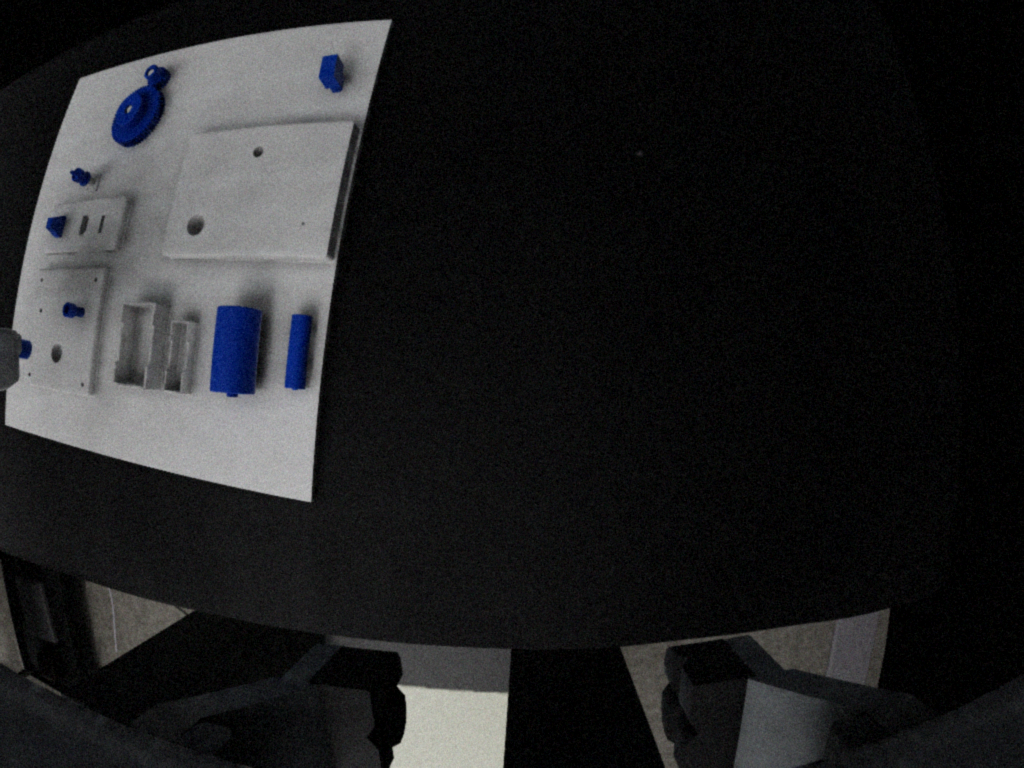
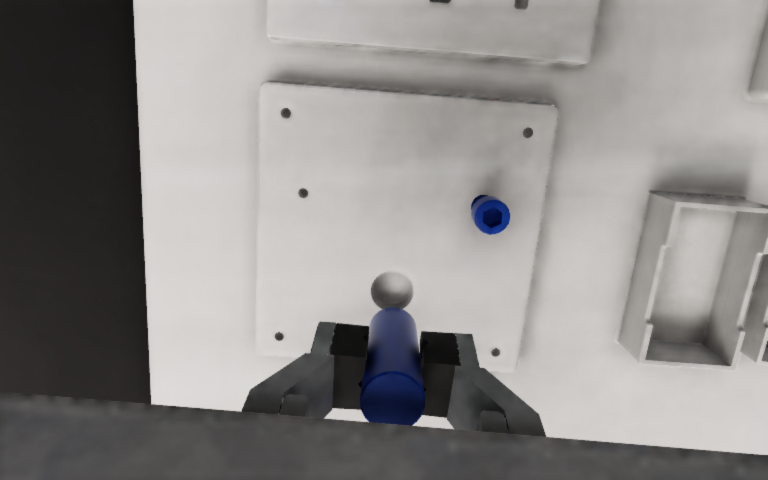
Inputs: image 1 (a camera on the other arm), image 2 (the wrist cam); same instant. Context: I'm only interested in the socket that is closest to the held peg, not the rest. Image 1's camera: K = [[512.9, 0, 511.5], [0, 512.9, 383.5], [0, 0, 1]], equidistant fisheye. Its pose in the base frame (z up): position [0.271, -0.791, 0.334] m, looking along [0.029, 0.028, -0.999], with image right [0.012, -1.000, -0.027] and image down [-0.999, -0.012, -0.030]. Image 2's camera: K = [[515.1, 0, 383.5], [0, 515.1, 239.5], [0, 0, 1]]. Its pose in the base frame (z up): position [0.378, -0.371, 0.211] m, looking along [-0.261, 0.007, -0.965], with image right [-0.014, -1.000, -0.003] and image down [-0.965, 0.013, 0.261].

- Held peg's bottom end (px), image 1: [27, 349]
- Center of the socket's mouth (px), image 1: [56, 352]
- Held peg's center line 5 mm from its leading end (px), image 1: [23, 349]
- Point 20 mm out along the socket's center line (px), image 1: [40, 351]
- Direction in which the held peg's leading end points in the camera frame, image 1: [0.04, 0.10, 0.99]
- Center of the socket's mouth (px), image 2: [392, 291]
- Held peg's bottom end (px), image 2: [392, 329]
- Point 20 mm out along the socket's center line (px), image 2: [392, 310]
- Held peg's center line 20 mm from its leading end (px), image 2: [392, 353]
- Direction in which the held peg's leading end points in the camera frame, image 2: [0.02, -0.19, 0.98]
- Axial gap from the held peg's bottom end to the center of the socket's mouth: 35.8 mm
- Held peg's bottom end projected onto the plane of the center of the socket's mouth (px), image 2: [391, 291]
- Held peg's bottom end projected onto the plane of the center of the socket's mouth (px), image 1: [56, 353]

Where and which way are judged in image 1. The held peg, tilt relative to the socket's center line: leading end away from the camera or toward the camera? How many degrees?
Toward, 1.0°

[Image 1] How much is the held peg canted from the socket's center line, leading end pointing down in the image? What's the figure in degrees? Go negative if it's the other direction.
3.9

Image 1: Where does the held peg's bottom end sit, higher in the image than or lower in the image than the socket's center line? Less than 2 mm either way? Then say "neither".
neither
